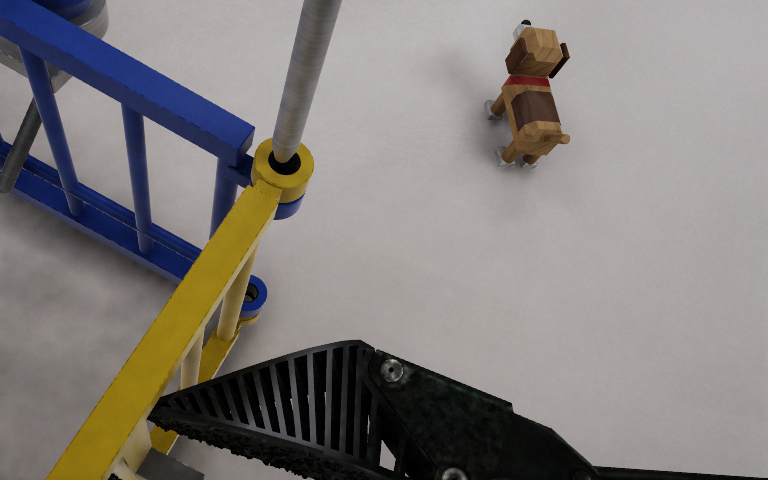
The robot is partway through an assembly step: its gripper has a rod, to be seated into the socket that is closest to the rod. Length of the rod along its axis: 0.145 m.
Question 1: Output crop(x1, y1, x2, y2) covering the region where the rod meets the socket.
crop(200, 60, 350, 210)
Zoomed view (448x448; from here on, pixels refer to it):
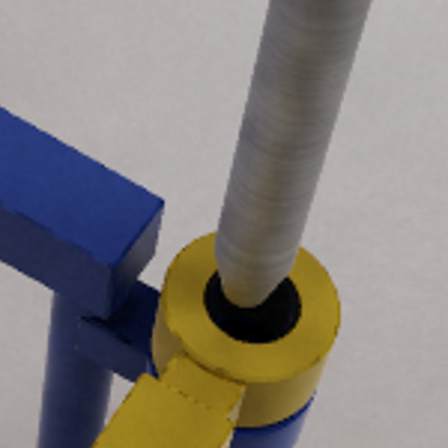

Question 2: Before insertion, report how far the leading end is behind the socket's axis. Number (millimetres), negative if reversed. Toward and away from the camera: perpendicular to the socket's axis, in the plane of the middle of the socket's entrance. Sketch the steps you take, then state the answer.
Leading end at (245, 288), socket at (252, 301)
Gap along the axis ≈ 3.6 mm
Pushed straight in, it lands at (238, 313)
Its miss has a component of 15.4 px toward the viewer
Scale that way ≈ 10.85 px/mm
Offset = 15.4 / 10.85 = 1.4 mm
Answer: -1.4

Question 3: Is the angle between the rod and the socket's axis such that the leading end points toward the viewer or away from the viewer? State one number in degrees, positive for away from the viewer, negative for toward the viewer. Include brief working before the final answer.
If it were straight, the rod would be seen about 33° from end-on
It's seen about 35° from end-on
Its back end leans 35 - 33 = 2° away from the viewer, so its leading end points toward the viewer
Answer: -2
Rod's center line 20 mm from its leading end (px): (288, 122)
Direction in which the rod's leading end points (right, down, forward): [-0.28, 0.44, 0.85]
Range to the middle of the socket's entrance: 14.9 cm
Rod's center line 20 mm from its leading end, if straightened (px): (288, 128)
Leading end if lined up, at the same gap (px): (260, 276)
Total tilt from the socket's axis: 2 degrees
